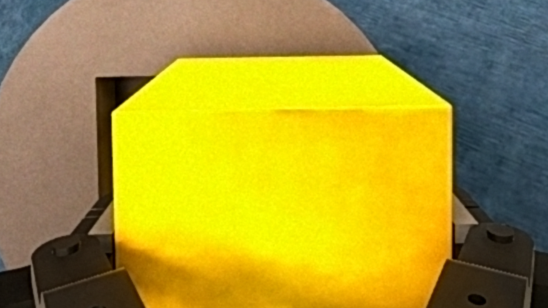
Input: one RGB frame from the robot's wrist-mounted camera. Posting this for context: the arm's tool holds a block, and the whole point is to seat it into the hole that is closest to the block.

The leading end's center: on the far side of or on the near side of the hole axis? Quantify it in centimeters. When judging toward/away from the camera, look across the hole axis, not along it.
1.44 cm to the near side

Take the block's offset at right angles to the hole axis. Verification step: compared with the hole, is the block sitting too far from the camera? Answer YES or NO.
NO

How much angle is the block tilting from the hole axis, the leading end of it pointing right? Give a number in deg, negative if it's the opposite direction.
-2

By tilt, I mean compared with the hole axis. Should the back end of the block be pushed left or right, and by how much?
Left, 2°
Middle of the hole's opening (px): [199, 175]
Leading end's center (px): [281, 157]
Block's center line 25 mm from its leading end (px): [282, 187]
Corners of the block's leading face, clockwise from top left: [177, 58], [381, 55], [382, 253], [181, 259]
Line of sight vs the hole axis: 23 degrees
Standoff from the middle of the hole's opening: 0.22 cm
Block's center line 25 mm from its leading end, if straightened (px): [280, 186]
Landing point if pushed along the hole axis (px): [281, 155]
